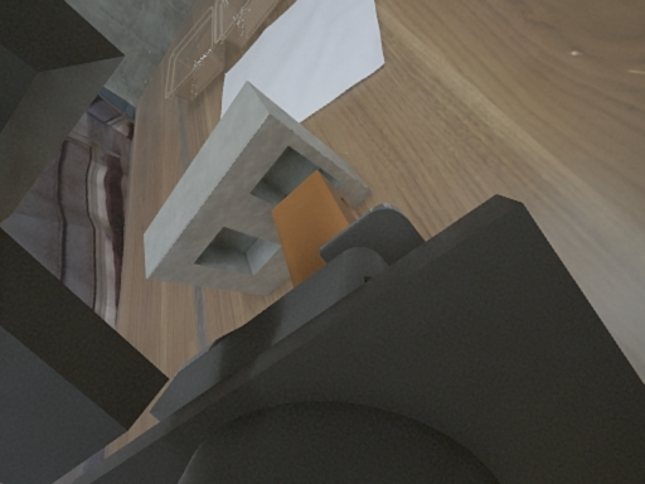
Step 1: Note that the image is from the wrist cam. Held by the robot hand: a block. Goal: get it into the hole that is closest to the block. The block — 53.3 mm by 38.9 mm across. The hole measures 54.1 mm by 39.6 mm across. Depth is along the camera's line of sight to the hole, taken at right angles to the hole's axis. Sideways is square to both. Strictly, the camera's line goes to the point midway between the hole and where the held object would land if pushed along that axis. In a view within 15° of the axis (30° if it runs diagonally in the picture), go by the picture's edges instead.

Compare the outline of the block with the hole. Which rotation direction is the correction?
Counterclockwise
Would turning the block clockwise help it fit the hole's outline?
No.
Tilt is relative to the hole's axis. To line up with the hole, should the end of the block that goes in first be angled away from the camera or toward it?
toward
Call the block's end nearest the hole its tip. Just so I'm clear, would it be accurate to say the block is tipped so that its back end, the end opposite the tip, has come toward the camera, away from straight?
Yes
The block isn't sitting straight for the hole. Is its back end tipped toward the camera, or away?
Toward
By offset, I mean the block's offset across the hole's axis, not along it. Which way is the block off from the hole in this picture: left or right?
right
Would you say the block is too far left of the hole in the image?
No
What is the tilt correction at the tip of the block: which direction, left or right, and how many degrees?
Left, 4°
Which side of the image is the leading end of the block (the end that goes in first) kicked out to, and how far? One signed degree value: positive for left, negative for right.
-4°
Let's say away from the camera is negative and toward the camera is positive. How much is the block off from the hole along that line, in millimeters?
-10 mm
